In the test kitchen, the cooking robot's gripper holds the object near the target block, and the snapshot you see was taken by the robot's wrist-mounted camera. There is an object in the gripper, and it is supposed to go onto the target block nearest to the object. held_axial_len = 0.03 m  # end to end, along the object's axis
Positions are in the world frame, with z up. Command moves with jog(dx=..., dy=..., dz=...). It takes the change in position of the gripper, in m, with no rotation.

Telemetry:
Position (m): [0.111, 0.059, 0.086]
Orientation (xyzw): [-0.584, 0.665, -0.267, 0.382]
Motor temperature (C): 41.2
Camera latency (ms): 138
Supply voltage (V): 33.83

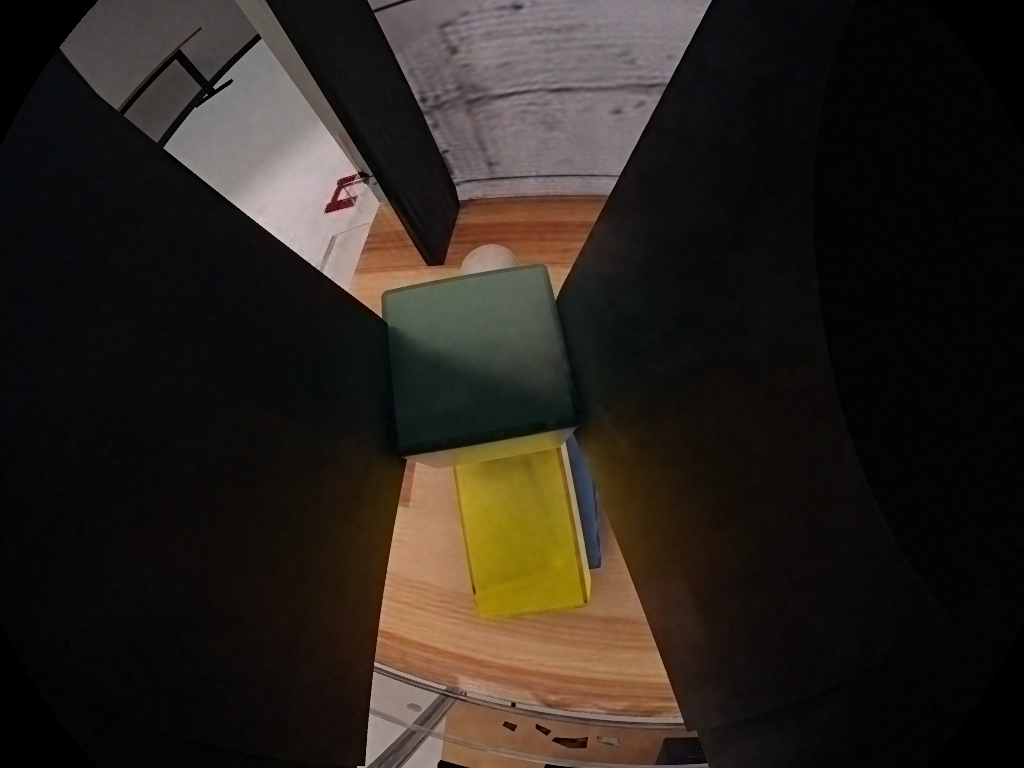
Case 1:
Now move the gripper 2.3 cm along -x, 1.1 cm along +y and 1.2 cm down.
jog(dx=-0.023, dy=0.011, dz=-0.012)
